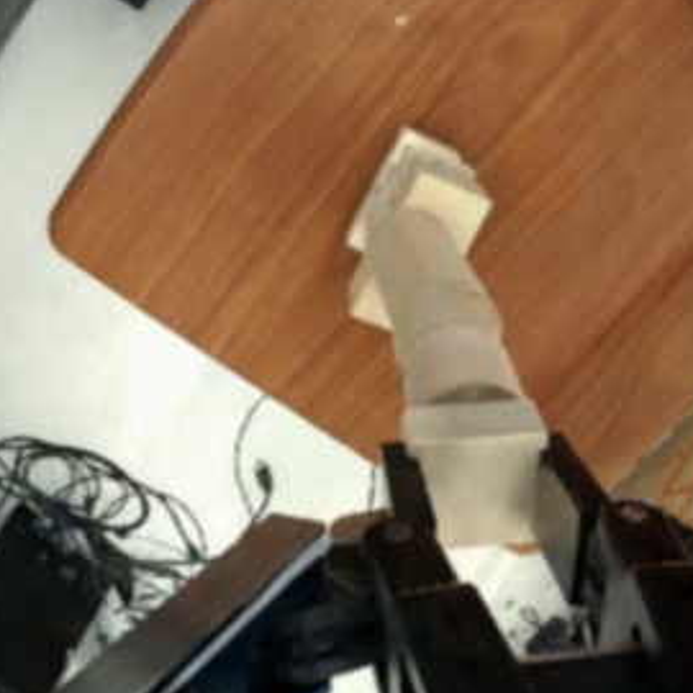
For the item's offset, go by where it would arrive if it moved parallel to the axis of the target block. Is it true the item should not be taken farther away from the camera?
Yes
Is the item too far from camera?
Yes
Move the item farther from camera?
No
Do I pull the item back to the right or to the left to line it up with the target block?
right
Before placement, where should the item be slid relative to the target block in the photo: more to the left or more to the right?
It should be slid more to the right.
